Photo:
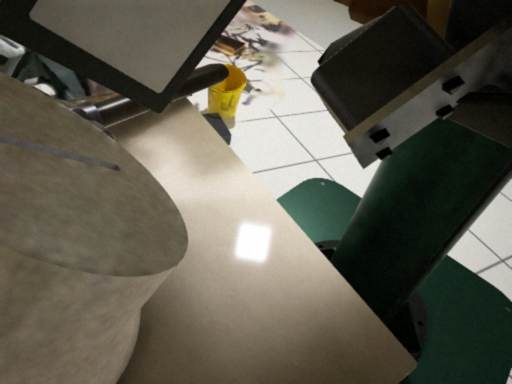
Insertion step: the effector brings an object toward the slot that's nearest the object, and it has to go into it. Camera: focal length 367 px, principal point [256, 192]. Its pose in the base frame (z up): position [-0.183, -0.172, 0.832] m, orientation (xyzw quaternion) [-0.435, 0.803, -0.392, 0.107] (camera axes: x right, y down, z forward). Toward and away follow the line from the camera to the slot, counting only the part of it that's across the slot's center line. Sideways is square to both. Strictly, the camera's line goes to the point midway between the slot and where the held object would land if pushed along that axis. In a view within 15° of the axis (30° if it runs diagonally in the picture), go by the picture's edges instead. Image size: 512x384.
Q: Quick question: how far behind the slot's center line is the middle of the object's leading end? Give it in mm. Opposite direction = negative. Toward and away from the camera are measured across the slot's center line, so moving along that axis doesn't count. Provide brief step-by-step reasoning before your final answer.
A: Leading end at [93, 80], slot at [51, 151]
Gap along the axis ≈ 31.8 mm
Pushed straight in, it lands at [38, 157]
Its miss has a component of 12.6 px toward the viewer
Scale that way ≈ 1.15 px/mm
Offset = 12.6 / 1.15 = 11.0 mm
Final answer: -11.0

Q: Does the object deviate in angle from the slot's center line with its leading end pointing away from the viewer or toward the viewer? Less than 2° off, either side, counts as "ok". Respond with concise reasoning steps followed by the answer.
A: If it were straight, the object would be seen about 79° from end-on
It's seen about 79° from end-on
Its tail end leans 79 - 79 = 0°
Final answer: ok

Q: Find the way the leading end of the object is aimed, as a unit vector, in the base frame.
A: [0.00, 0.65, -0.76]

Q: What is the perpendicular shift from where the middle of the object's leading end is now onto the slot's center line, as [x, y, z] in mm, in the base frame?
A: [8.3, -5.6, -4.9]

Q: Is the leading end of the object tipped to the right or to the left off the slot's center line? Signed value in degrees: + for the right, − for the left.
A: 0

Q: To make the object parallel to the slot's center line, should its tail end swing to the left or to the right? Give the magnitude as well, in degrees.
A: 0°

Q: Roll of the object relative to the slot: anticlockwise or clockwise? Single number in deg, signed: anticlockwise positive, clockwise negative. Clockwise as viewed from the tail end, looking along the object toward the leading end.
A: 1

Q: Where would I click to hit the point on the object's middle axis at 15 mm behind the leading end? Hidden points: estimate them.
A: [121, 41]

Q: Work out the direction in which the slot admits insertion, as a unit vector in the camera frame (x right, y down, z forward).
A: [-0.64, 0.75, 0.15]

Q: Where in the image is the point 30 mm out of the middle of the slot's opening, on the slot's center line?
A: [100, 84]

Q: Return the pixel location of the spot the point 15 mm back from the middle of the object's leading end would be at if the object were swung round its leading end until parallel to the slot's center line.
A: [121, 41]

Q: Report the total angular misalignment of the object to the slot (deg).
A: 0°
